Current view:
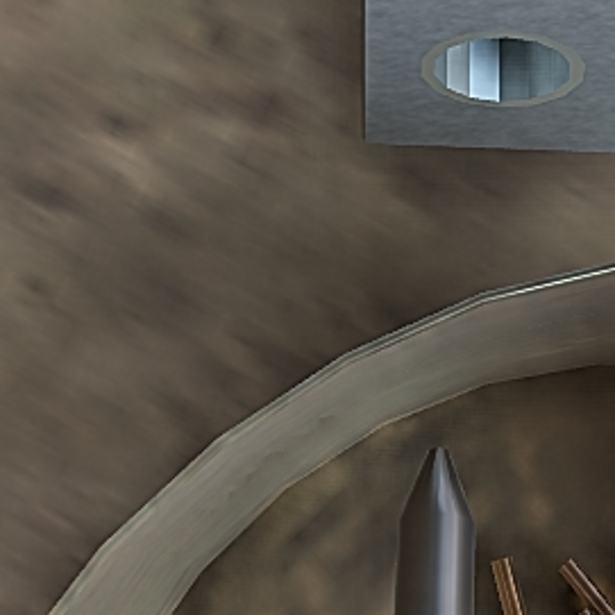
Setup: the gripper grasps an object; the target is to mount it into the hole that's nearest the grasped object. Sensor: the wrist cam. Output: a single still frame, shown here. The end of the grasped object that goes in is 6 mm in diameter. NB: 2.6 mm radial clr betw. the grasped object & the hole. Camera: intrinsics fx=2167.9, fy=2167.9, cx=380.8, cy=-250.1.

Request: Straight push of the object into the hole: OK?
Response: No. Move the object 5 mm to the right and 8 mm toward the viewer. Then guide it straight in.
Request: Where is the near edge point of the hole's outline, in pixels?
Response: (503, 37)
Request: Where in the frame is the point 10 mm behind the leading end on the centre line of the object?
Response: (434, 585)
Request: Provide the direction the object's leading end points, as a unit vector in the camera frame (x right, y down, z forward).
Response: [0.05, -0.80, 0.60]
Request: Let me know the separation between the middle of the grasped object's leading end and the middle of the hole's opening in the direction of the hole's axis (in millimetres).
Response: 29
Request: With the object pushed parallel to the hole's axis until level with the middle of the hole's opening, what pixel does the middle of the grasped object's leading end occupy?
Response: (446, 112)
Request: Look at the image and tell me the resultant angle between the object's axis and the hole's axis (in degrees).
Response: 1
